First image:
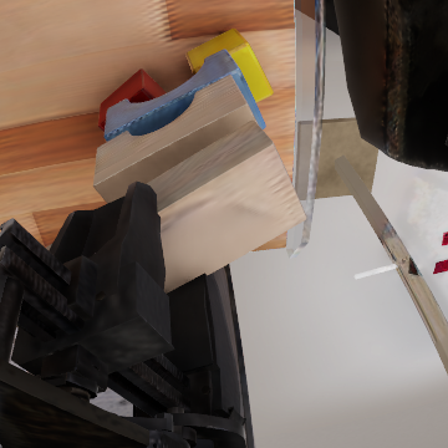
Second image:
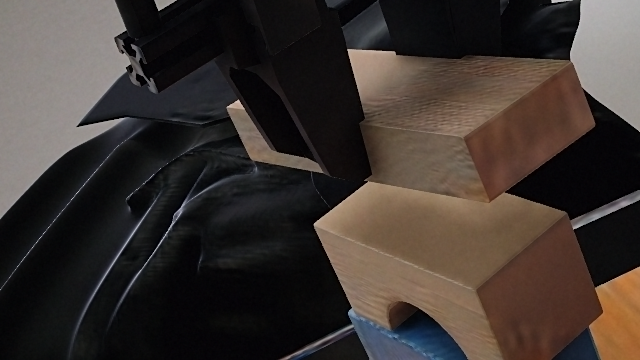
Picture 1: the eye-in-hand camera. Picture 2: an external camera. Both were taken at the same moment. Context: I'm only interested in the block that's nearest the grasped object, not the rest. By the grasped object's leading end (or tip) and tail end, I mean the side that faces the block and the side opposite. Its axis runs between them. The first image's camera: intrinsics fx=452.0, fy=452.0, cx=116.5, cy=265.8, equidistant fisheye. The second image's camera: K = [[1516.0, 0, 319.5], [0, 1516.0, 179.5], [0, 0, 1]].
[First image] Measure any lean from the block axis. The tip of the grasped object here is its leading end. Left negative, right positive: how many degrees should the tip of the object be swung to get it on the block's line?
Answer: 8.2°
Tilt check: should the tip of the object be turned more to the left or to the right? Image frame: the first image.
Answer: right
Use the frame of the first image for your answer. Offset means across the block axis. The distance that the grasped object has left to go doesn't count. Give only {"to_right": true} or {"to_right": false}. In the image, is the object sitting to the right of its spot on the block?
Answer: {"to_right": false}
